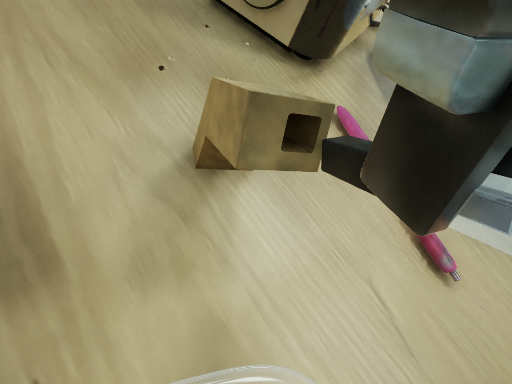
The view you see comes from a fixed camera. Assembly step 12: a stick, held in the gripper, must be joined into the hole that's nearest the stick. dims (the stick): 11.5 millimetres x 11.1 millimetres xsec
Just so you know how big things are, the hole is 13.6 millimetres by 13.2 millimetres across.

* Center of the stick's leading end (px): (334, 152)
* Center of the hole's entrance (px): (301, 134)
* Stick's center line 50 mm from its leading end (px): (490, 207)
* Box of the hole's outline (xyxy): [280, 112, 322, 153]
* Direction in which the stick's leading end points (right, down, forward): [-0.37, -0.33, 0.87]
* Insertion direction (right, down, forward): [-0.37, -0.41, 0.83]
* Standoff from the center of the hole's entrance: 8.3 mm
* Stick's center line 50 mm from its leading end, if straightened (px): (482, 229)
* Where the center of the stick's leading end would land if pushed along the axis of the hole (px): (320, 145)

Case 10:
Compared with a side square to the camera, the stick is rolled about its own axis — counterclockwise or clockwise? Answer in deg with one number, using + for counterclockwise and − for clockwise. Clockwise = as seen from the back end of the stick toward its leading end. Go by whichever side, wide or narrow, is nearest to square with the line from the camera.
23.9

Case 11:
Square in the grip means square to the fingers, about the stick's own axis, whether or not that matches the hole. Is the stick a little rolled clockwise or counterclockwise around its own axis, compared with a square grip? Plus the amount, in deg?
Counterclockwise, 0.7 degrees

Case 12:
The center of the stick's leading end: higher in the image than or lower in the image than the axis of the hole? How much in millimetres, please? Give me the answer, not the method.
Lower, 0.5 mm

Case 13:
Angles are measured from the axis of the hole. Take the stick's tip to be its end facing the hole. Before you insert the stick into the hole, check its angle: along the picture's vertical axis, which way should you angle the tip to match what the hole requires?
Up

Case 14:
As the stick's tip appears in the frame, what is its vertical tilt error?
Tip tilted down

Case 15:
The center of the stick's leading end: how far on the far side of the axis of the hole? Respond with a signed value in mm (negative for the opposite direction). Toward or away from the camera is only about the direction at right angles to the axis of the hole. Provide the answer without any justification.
9.8

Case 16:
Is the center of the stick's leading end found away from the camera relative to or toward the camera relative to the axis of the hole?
Away

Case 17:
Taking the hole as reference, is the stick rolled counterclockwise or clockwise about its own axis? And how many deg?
Counterclockwise, 12.1 degrees

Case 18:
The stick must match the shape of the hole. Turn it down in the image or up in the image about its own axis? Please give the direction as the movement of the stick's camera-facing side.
Up

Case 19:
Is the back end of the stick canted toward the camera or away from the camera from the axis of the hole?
Toward

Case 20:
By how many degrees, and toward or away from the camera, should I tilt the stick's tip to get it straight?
2.4 degrees, toward the camera.
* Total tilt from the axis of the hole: 5.5 degrees
